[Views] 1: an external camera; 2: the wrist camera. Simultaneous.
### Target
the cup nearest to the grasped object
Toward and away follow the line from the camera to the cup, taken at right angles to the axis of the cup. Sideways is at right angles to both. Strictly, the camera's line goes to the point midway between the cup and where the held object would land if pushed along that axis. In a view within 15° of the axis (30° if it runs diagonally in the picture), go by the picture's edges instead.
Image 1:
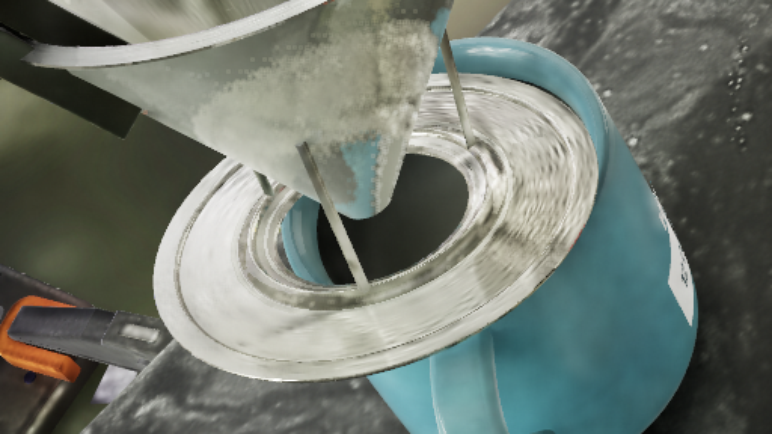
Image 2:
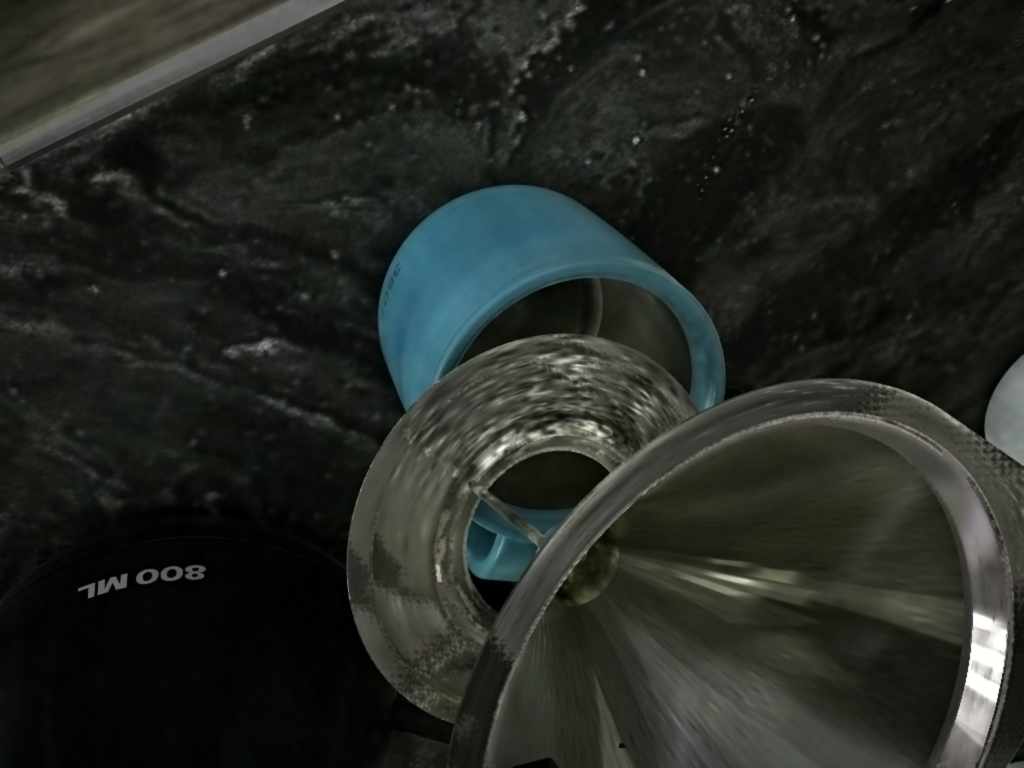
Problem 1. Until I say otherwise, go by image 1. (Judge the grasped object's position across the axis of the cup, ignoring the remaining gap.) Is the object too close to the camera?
Yes.
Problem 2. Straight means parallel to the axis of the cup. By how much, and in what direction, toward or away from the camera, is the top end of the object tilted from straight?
11.7° away from the camera
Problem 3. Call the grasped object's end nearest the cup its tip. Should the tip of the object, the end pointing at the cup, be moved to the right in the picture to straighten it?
Yes
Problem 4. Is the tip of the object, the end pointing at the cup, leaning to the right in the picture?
No
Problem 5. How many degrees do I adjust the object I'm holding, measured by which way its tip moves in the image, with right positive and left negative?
10.5°
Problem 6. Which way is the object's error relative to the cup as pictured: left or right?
Left
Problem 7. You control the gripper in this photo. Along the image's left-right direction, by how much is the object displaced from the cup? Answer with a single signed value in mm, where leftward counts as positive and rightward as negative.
+17.9 mm
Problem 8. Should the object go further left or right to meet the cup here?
right
